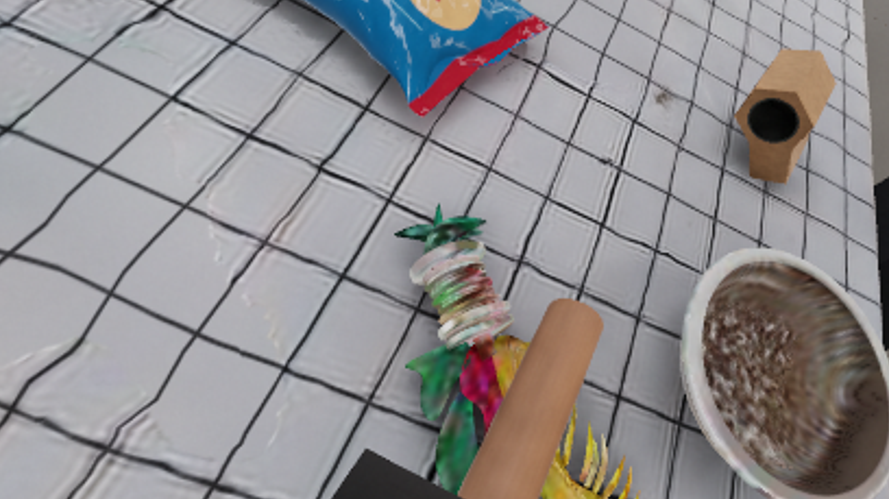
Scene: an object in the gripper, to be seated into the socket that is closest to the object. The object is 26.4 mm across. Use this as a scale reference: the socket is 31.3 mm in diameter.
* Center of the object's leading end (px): [575, 316]
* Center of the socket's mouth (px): [772, 121]
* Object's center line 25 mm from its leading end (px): [555, 364]
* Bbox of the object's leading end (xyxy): [548, 297, 604, 334]
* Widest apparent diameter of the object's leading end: 59 px
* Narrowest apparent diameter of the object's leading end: 31 px
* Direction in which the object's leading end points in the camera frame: [0.34, -0.69, 0.63]
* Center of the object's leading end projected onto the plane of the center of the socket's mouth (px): [740, 89]

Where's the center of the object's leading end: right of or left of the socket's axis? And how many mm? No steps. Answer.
30.1 mm left

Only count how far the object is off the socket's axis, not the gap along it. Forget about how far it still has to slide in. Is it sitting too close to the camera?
Yes

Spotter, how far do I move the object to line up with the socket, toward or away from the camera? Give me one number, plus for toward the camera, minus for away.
-8.9 mm

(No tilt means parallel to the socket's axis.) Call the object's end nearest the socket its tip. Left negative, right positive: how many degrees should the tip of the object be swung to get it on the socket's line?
11°

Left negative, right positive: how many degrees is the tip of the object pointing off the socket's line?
-11°
